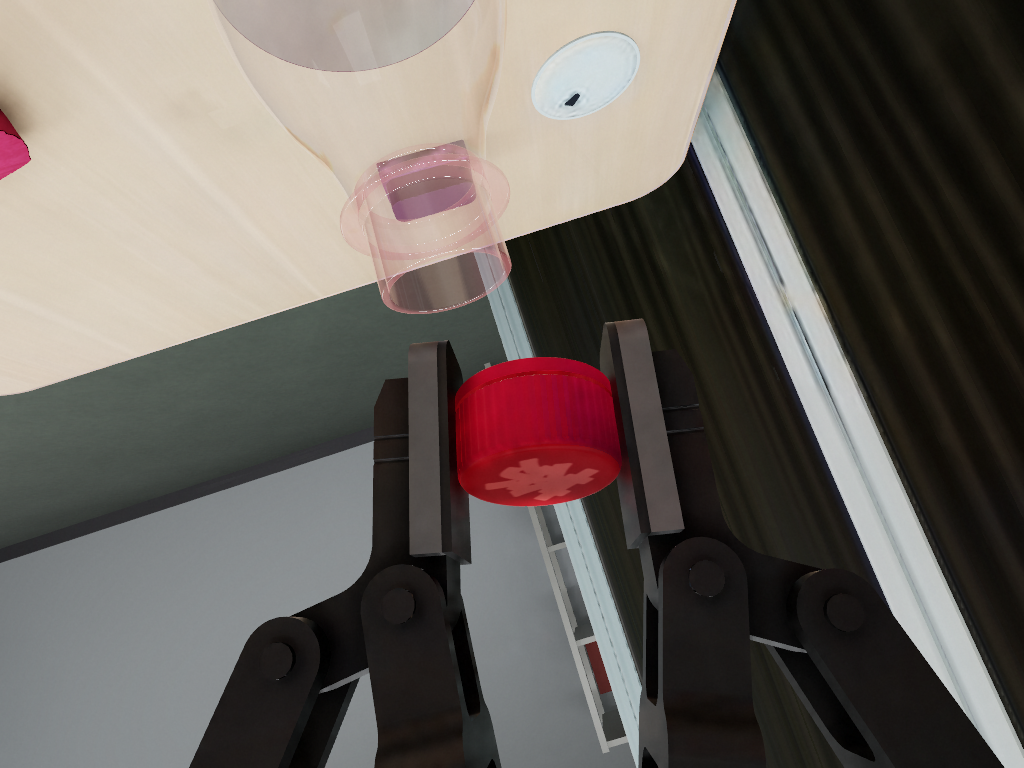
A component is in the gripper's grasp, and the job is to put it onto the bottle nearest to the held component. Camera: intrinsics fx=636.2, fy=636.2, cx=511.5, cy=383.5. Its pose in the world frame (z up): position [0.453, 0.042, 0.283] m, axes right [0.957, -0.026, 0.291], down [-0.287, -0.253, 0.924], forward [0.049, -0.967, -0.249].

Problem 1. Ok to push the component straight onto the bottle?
No. Tilt the component's back end 11° right and 17° away from the camera, pivoting on its leading end. Shift the component 8.8 mm left and 7.1 mm towards the camera. Then push it straight on.
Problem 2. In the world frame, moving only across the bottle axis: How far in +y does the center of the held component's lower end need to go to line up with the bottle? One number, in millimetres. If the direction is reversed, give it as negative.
6.7
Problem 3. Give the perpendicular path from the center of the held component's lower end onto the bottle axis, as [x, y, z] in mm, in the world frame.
[-9.1, 6.7, 0.0]
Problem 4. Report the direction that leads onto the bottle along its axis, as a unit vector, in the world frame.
[0.00, 0.00, -1.00]
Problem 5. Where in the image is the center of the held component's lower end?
(533, 399)
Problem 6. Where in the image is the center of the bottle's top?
(448, 284)
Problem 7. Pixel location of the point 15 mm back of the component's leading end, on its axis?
(540, 473)
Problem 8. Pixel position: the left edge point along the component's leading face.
(456, 408)
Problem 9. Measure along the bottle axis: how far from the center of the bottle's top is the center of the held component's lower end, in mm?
24.0 mm
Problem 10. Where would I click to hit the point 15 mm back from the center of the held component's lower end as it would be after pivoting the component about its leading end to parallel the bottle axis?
(558, 476)
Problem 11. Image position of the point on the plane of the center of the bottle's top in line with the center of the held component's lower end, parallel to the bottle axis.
(496, 285)
